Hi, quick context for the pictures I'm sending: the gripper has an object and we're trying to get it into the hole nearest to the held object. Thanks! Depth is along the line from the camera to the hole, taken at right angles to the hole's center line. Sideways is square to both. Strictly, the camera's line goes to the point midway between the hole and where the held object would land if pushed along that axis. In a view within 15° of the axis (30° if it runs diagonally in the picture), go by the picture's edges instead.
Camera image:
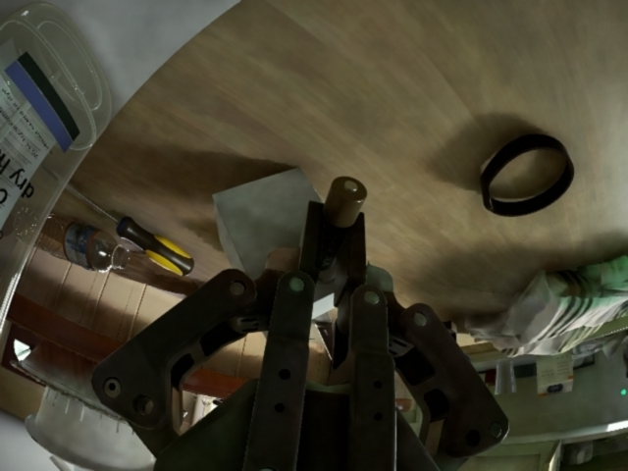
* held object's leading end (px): (319, 259)
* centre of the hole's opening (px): (322, 266)
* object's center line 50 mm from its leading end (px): (350, 185)
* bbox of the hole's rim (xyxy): [307, 252, 338, 281]
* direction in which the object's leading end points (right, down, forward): [-0.22, 0.61, 0.76]
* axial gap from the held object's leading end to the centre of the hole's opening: 1.5 mm
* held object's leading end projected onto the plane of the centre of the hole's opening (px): (319, 261)
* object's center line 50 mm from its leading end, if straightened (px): (348, 201)
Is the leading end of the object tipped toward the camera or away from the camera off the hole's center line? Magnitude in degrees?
toward, 9°
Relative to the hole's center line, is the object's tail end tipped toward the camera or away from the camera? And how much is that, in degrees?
away, 9°
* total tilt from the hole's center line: 9°
